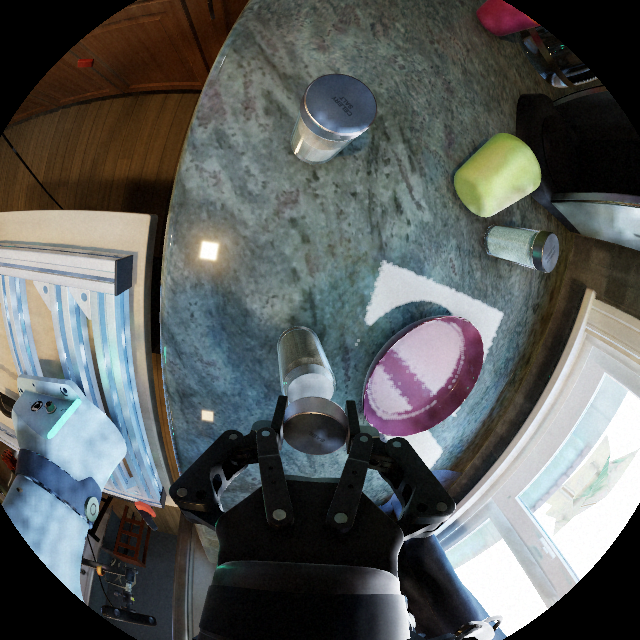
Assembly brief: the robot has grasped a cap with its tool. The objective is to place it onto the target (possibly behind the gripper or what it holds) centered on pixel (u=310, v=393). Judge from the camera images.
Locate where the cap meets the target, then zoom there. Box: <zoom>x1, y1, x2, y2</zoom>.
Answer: <zoom>250, 340, 370, 460</zoom>
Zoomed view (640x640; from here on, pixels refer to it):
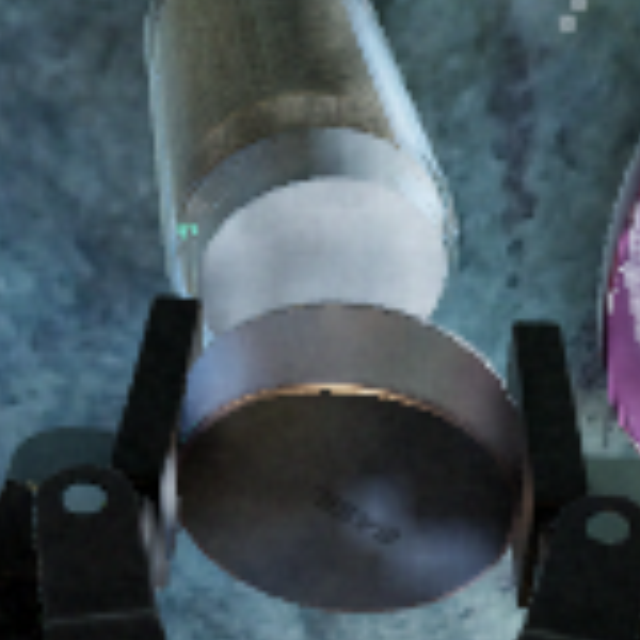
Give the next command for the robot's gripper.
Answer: Swing the cap's rear end 15° right and 4° away from the camera, pivoting on its leading end. Move the cap 1.7 mm right and 5.5 mm towards the camera. Then guide it straight on.
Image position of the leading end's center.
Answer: [348, 428]
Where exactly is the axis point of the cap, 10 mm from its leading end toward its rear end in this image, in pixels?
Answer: [342, 481]
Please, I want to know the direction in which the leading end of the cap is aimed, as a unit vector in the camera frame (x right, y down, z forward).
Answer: [0.07, -0.36, 0.93]
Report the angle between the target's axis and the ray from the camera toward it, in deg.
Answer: 40
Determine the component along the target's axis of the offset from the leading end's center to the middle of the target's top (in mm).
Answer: 23.5
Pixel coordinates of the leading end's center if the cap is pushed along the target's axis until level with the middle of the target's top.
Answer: [319, 318]
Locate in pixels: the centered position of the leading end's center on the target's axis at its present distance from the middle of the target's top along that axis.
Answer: [353, 397]
